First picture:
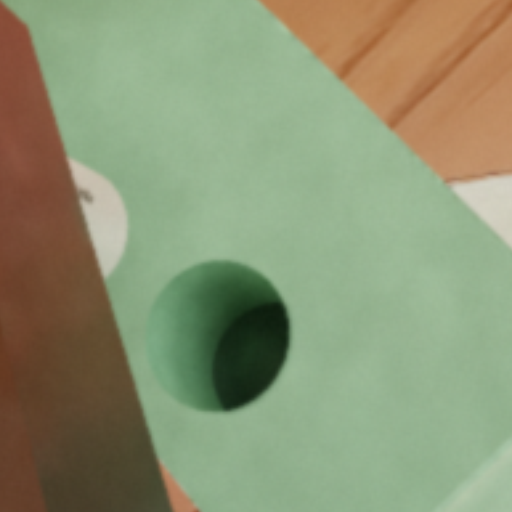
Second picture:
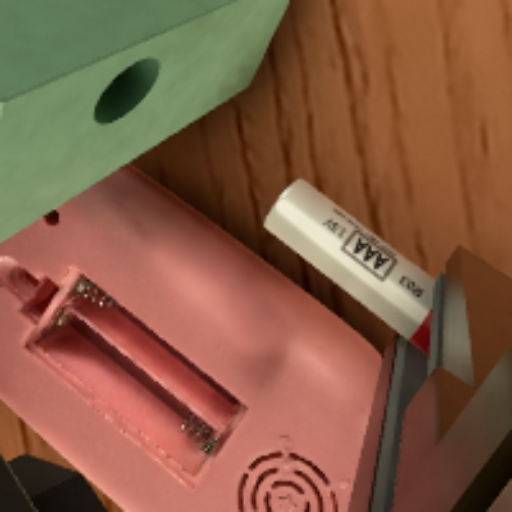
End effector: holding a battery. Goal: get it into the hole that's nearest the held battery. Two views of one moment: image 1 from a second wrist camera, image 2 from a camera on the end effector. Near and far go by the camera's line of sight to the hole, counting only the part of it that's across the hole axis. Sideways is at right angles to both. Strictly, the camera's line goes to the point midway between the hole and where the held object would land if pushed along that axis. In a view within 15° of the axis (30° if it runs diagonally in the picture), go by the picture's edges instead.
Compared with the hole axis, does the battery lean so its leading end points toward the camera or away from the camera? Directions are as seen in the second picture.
away
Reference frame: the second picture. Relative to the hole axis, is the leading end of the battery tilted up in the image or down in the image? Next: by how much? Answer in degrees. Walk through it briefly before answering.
Leading end at [282, 201]
30 mm back along its center line: [421, 309]
If it were straight, that would be at [418, 311]
The difference has a component of 3.8 px up in the image
At about 6.22 px/mm, that's 3.8 / 6.22 = 0.6 mm
Its back end leans asin(0.6 / 30) = 1° that way, so its leading end points down in the image
So: 1 deg down
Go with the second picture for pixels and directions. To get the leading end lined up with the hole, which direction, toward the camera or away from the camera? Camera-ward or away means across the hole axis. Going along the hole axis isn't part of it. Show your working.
The second picture: leading end at [282, 201], hole at [128, 91]
The first picture: leading end at [70, 232], hole at [216, 335]
Let g be the gap along the axis, d the offset away from the second picture's camera, and s the offset downward in the second picture
s ≈ -1.9 mm
In the second picture it looks 31.8 mm out along the axis: 0.91 g + 0.41 d = 31.8
In the first picture it looks -1.3 mm across the axis (down is positive): -0.92 d - 0.4 s = -1.3
Solving: g = 33.9 mm, d = 2.2 mm
So: toward
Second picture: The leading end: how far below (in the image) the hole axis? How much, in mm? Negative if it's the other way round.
-1.9
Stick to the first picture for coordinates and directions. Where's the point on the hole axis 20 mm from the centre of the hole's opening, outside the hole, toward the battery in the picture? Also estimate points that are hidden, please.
[147, 295]
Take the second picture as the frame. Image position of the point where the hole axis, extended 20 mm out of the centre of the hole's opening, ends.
[212, 159]
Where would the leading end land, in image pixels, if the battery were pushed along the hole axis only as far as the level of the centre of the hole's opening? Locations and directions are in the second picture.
[140, 86]
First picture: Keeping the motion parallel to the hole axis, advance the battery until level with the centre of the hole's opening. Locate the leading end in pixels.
[200, 310]
